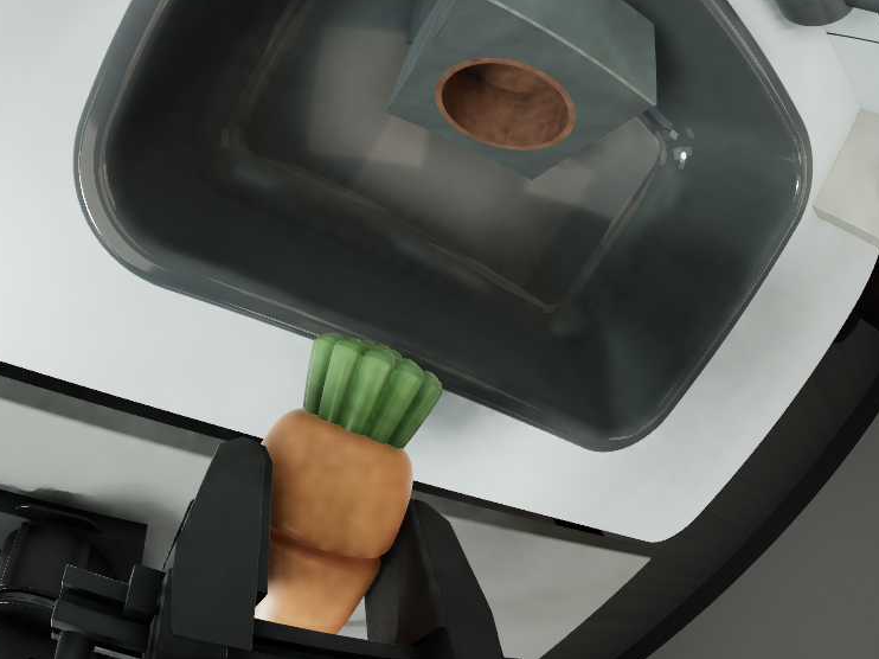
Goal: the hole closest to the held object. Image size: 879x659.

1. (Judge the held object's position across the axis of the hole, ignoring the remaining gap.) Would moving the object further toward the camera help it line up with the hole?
No

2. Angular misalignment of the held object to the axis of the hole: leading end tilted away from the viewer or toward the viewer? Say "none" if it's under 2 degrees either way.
toward

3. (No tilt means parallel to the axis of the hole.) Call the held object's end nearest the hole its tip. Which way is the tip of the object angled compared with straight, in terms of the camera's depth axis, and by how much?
Toward the camera, 3°

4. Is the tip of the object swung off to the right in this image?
Yes.

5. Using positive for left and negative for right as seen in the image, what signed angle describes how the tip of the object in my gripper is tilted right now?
-8°
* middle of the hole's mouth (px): [504, 108]
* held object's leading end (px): [387, 346]
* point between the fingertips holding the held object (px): [322, 496]
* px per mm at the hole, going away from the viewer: 2.2
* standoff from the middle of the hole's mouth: 79 mm
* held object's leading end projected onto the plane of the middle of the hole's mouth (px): [458, 89]
